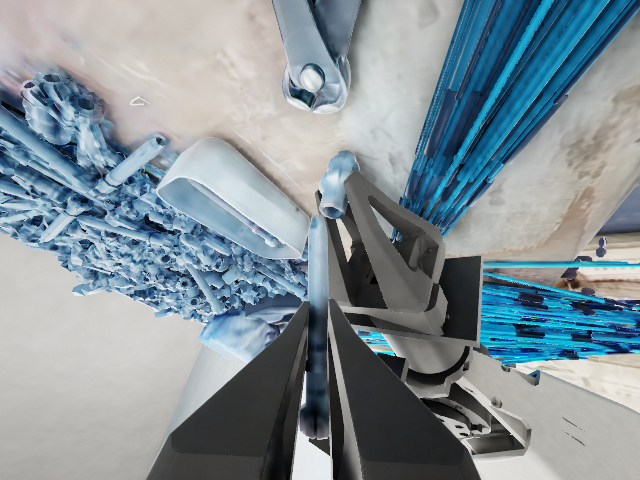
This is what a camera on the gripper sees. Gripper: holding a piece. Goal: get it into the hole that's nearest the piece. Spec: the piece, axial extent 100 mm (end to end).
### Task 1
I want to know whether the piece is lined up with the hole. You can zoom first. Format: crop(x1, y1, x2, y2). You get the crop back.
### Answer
crop(270, 190, 370, 290)
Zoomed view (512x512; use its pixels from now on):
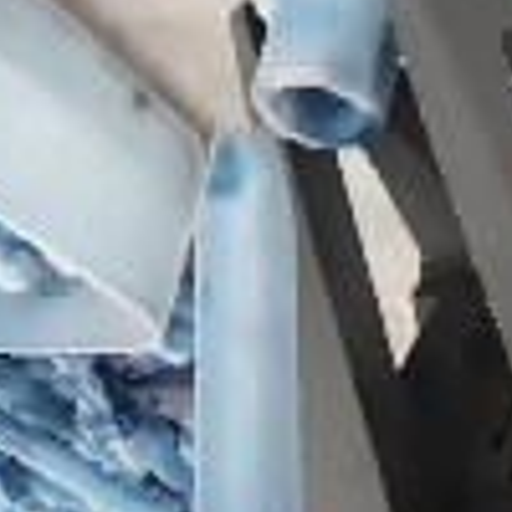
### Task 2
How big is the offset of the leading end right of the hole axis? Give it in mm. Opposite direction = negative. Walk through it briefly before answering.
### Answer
Leading end at [244, 137], hole at [316, 113]
Gap along the axis ≈ 5.0 mm
Pushed straight in, it lands at [254, 100]
Its miss has a component of 63.1 px left
Scale that way ≈ 9.01 px/mm
Offset = 63.1 / 9.01 = 7.0 mm
=> -7.0
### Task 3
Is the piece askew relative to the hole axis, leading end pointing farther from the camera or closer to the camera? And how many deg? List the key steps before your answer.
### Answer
If it were straight, the piece would be seen about 59° from end-on
It's seen about 68° from end-on
Its back end leans 68 - 59 = 9° farther from the camera, so its leading end points closer to the camera
=> Closer, 9°
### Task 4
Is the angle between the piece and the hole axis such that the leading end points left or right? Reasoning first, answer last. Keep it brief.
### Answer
Leading end at [244, 137]
30 mm back along its center line: [246, 411]
If it were straight, that would be at [172, 390]
The difference has a component of 76.7 px right
At about 9.97 px/mm, that's 76.7 / 9.97 = 7.7 mm
Its back end leans asin(7.7 / 30) = 15° that way, so its leading end points left
=> Left
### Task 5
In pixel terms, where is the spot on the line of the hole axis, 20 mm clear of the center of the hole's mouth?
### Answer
[276, 272]
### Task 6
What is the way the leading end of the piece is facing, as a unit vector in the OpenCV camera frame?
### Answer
[-0.01, -0.96, 0.27]
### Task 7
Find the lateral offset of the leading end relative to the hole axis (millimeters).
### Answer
7.0 mm
